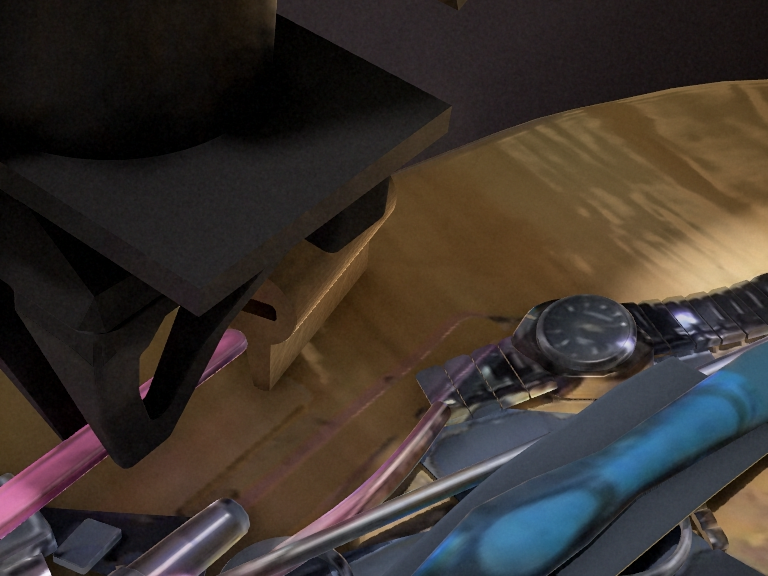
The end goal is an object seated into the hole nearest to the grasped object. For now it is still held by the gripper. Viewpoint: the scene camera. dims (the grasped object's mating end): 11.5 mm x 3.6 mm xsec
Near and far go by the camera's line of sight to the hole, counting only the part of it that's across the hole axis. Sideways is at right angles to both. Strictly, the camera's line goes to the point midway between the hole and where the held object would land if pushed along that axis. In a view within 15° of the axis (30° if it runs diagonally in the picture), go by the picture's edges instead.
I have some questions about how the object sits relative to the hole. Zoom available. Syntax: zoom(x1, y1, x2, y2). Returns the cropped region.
zoom(190, 270, 310, 390)
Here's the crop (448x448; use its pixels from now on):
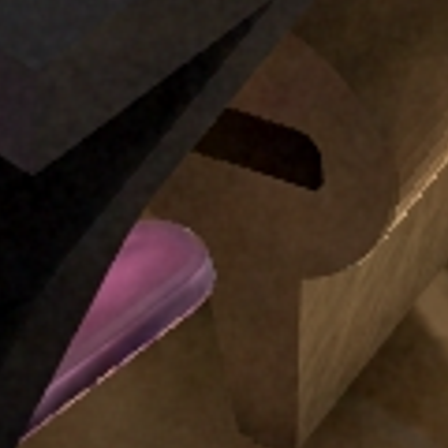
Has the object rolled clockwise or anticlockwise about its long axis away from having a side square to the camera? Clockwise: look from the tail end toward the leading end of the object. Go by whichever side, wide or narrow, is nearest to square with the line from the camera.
Clockwise
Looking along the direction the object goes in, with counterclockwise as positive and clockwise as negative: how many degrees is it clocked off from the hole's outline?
13°
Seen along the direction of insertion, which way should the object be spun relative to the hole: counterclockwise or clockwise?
It should be spun clockwise.
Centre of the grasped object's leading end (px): (183, 236)
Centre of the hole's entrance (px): (236, 137)
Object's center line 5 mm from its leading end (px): (130, 275)
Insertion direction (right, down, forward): [0.44, -0.57, 0.70]
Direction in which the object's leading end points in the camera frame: [0.60, -0.46, 0.65]
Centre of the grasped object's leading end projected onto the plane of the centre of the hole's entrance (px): (260, 147)
